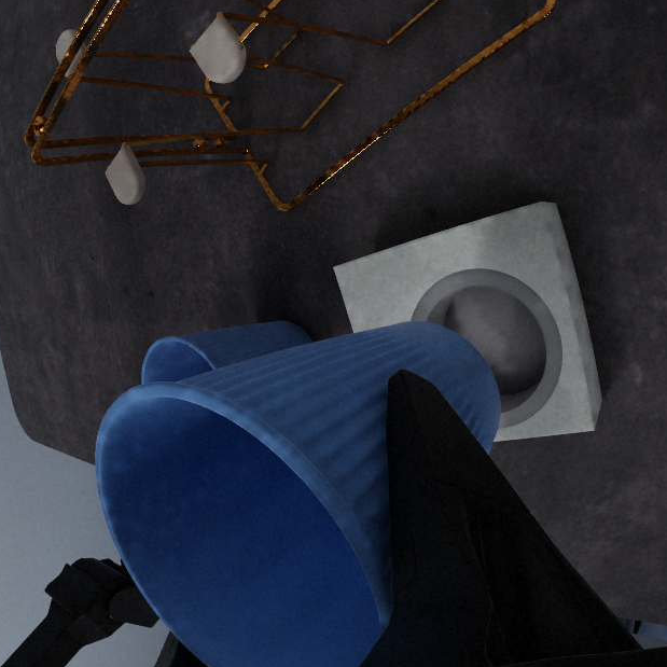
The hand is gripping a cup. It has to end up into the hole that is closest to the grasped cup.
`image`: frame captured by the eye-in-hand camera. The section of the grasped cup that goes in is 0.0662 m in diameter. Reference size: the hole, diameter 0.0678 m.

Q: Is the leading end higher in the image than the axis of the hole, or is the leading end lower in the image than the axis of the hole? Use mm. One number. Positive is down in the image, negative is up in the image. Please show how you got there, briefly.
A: Leading end at [424, 399], hole at [481, 351]
Gap along the axis ≈ 87.1 mm
Pushed straight in, it lands at [490, 343]
Its miss has a component of 9.4 px up in the image
Scale that way ≈ 1.9 px/mm
Offset = 9.4 / 1.9 = 4.9 mm
Final answer: -4.9

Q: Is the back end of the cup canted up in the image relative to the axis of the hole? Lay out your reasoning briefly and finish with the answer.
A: Leading end at [424, 399]
50 mm back along its center line: [355, 458]
If it were straight, that would be at [355, 454]
The difference has a component of 4.2 px down in the image
At about 3.04 px/mm, that's 4.2 / 3.04 = 1.4 mm
Its back end leans asin(1.4 / 50) = 2° that way, so its leading end points up in the image
Final answer: No

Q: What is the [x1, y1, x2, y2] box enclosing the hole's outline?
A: [421, 285, 546, 414]

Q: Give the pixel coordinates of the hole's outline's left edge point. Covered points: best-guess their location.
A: [421, 338]

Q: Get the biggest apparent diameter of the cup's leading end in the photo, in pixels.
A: 159

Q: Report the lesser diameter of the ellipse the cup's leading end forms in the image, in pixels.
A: 136

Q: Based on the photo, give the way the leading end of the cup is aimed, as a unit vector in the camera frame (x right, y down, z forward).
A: [0.60, -0.33, 0.72]
